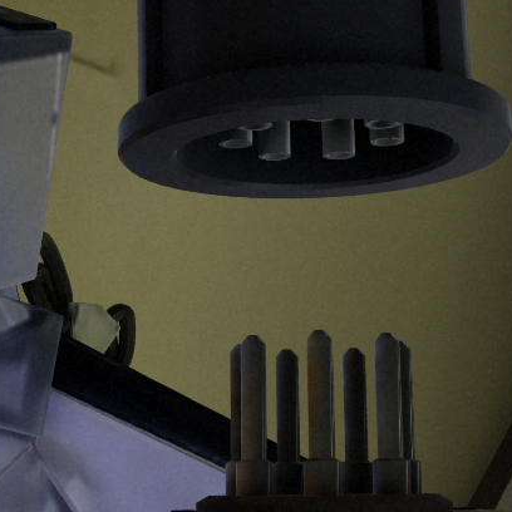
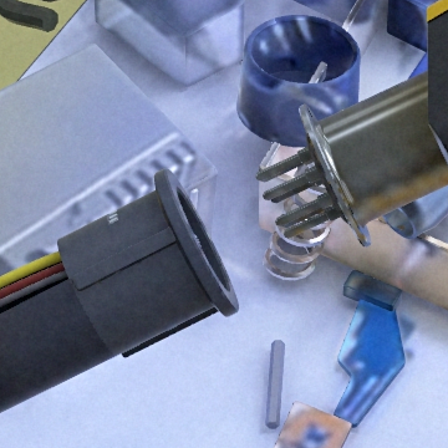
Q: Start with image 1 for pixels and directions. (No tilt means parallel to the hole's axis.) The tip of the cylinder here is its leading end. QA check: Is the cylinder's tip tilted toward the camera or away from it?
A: The tip is tilted 2° away from the camera.
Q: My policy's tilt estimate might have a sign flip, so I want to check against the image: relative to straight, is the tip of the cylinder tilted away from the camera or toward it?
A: The tip is tilted away from the camera.
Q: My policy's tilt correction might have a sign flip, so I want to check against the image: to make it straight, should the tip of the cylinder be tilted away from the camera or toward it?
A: The tip should be tilted toward the camera.
